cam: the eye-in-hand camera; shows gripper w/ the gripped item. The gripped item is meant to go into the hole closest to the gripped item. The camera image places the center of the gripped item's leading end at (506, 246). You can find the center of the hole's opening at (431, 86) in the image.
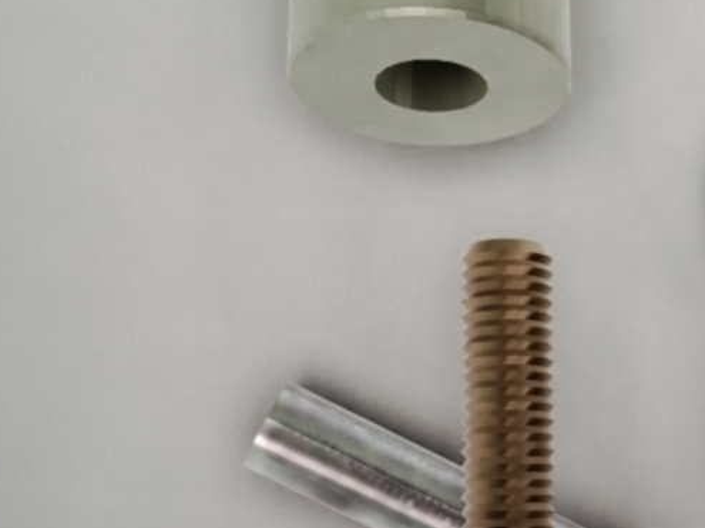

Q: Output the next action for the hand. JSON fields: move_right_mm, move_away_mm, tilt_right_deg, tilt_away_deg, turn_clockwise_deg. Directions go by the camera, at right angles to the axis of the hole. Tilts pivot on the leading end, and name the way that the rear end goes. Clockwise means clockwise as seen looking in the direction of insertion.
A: {"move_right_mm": -6.5, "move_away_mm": 3.4, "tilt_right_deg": 0, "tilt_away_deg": -8, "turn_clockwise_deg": 0}
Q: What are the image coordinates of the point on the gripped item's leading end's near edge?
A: (508, 236)
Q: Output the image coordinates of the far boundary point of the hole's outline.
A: (432, 112)
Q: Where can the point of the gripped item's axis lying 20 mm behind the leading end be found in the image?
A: (508, 482)
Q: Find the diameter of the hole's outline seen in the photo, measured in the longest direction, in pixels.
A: 114 px
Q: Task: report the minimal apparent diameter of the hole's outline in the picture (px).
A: 53 px
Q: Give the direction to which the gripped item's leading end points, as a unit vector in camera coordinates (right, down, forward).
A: [-0.03, -0.99, 0.15]
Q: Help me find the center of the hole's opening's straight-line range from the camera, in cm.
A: 12.7 cm
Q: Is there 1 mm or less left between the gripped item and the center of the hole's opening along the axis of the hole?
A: No
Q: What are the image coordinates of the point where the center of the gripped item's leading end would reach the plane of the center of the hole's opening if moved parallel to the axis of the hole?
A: (505, 70)
